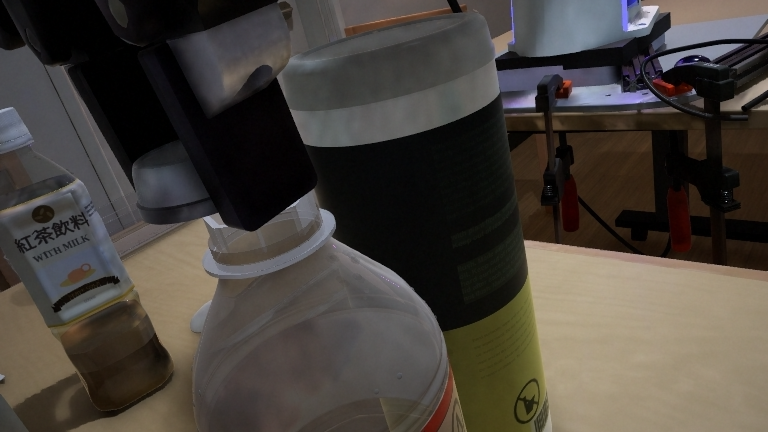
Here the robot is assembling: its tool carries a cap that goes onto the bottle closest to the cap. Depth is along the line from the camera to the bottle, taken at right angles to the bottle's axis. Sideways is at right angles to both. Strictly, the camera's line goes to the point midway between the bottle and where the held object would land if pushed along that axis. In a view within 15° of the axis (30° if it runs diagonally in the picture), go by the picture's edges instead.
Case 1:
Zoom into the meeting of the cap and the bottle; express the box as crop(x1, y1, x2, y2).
crop(70, 10, 380, 320)
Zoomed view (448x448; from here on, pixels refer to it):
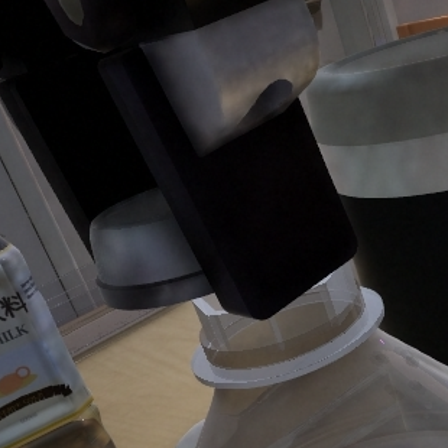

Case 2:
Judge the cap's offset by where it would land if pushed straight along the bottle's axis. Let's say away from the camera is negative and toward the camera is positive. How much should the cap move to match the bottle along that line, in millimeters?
+4 mm

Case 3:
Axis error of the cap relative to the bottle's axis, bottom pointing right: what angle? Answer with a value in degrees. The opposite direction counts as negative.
-1

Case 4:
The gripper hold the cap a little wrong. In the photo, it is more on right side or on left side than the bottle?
Left side

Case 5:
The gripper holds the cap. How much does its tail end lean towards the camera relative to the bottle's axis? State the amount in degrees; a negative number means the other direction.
0
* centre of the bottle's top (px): (270, 277)
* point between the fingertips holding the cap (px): (231, 276)
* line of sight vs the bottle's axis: 72 degrees
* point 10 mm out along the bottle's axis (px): (248, 217)
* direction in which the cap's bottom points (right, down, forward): [0.22, 0.89, 0.39]
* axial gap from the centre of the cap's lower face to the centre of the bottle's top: 4 mm
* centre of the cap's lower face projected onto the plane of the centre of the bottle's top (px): (211, 289)
